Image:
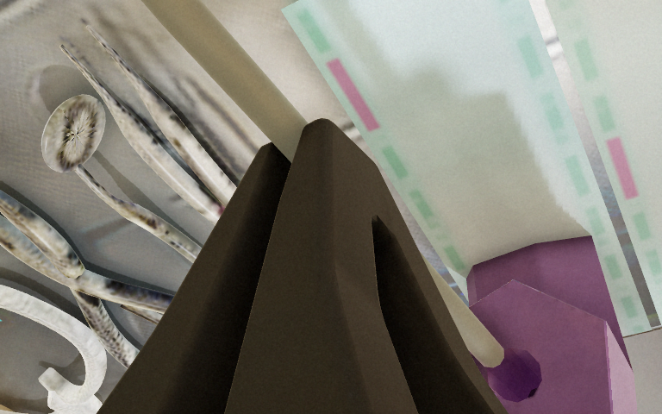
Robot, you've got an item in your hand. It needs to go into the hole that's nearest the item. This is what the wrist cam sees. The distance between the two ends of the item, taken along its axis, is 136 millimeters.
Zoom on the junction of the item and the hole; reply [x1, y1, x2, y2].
[410, 264, 560, 414]
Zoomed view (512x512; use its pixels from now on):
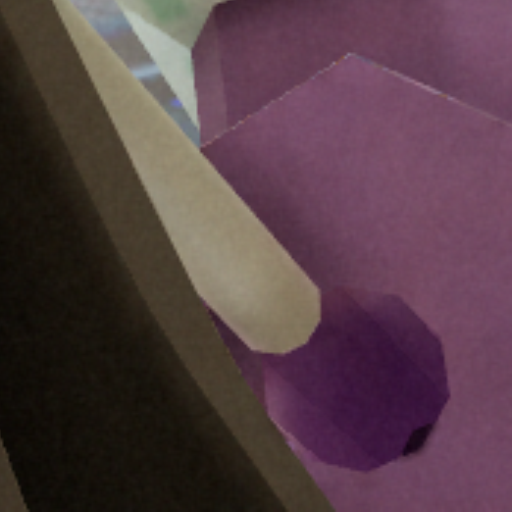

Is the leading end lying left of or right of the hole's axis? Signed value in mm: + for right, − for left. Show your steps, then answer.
Leading end at (282, 317), hole at (353, 377)
Gap along the axis ≈ 7.2 mm
Pushed straight in, it lands at (318, 352)
Its miss has a component of 30.8 px left
Scale that way ≈ 16.8 px/mm
Offset = 30.8 / 16.8 = 1.8 mm
=> -1.8

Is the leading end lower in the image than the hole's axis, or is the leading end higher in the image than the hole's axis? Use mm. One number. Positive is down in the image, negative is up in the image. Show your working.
Leading end at (282, 317), hole at (353, 377)
Gap along the axis ≈ 7.2 mm
Pushed straight in, it lands at (318, 352)
Its miss has a component of 29.9 px up in the image
Scale that way ≈ 16.7 px/mm
Offset = 29.9 / 16.7 = 1.8 mm
=> -1.8

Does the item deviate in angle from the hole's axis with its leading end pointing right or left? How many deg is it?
5 deg right

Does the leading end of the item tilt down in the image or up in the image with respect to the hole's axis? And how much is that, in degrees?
11 deg down

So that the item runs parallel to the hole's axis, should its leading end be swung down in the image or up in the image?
Up
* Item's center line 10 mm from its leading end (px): (208, 235)
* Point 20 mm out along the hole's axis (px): (247, 274)
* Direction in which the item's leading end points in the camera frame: [0.55, 0.58, 0.60]
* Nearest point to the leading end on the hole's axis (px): (318, 342)
